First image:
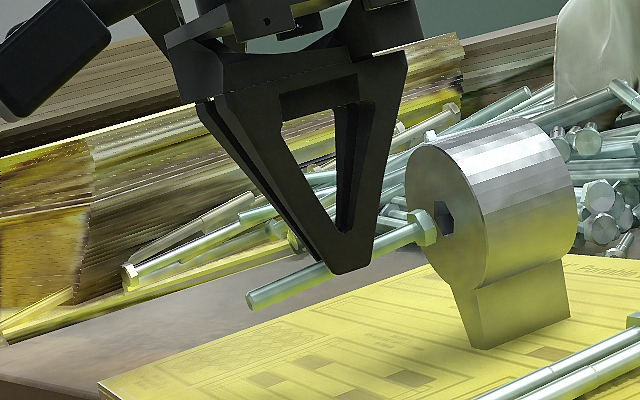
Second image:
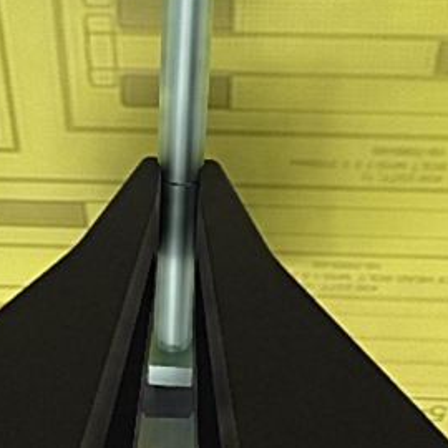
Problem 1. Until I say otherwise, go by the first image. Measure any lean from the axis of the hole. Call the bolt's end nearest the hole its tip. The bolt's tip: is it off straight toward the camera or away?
Toward, by 4°.
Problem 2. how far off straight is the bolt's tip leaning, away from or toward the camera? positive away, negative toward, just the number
-4°
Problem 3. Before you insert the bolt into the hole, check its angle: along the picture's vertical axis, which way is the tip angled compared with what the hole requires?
Up
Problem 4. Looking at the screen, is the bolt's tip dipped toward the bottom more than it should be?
No
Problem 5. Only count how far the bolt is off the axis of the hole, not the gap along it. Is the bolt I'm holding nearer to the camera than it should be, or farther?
It's farther than it should be.
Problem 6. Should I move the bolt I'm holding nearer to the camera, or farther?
I should move it nearer.
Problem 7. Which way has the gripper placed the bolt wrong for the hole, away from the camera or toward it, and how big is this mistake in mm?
Away from the camera, 1 mm.
